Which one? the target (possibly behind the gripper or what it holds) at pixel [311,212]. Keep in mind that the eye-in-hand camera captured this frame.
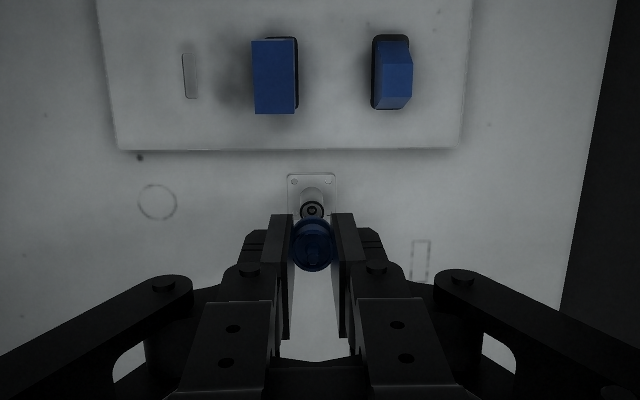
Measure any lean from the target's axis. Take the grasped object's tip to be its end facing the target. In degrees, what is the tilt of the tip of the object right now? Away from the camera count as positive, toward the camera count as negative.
+8°

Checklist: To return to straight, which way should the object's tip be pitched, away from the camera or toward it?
The tip should be pitched 8° toward the camera.

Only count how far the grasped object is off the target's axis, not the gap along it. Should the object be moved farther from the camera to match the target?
No

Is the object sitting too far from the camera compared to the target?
Yes

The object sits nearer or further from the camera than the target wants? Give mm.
Further, 5.3 mm.
